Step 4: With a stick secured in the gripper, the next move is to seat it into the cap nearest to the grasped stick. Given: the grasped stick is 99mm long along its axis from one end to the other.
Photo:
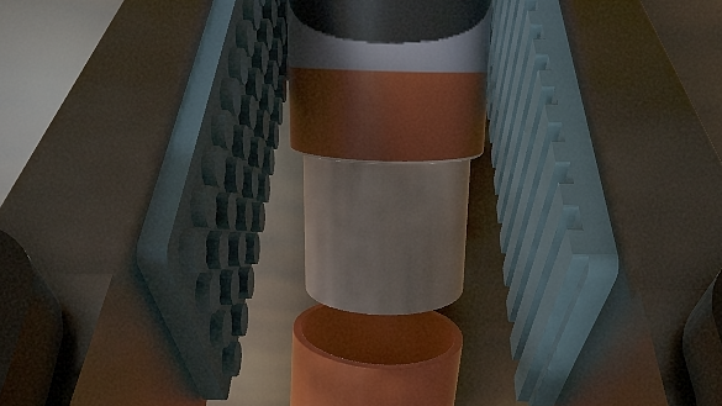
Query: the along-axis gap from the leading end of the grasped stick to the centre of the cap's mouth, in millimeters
8.0 mm
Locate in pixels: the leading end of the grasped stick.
(384, 286)
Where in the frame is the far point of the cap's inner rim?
(381, 300)
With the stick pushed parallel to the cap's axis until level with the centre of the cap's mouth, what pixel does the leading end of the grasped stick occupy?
(380, 335)
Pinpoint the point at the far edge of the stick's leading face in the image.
(386, 262)
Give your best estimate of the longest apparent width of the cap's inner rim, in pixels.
152 px
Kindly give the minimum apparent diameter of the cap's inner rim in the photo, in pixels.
62 px
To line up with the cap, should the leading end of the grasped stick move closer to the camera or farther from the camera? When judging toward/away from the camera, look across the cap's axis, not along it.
farther
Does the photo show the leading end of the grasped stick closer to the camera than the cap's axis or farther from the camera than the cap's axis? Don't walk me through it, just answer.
closer
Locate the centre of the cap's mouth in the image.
(378, 328)
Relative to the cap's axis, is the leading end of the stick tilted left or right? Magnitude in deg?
right, 4°
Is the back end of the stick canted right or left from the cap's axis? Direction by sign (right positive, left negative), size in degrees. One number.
-4
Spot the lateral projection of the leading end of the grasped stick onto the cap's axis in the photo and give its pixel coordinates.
(382, 280)
